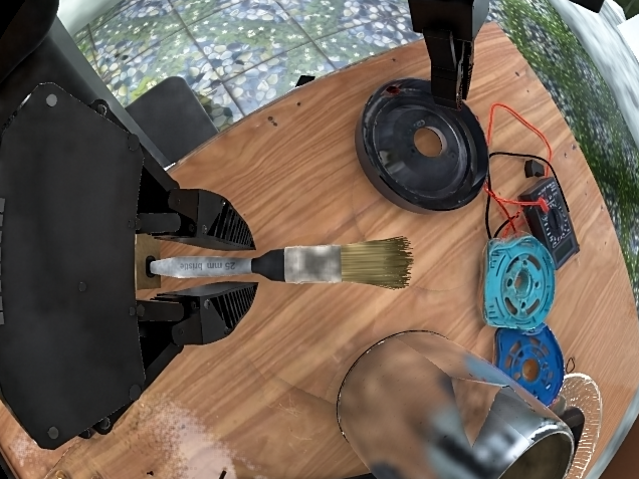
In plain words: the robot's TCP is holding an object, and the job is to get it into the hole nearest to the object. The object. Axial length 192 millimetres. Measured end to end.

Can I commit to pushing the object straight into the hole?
No. Tilt the object's back end 6 degrees closer to the camera, pivoting on its leading end. Shift the object 0.6 mm up in the image. Then slide it straight in.
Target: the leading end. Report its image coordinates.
(152, 267)
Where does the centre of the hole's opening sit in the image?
(150, 266)
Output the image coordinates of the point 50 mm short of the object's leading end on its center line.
(199, 266)
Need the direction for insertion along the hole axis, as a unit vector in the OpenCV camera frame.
[-0.98, 0.05, 0.20]
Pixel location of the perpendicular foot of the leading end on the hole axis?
(152, 266)
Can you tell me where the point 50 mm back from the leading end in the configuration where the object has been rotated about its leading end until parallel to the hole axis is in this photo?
(194, 266)
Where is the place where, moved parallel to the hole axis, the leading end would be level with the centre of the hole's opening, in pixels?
(150, 267)
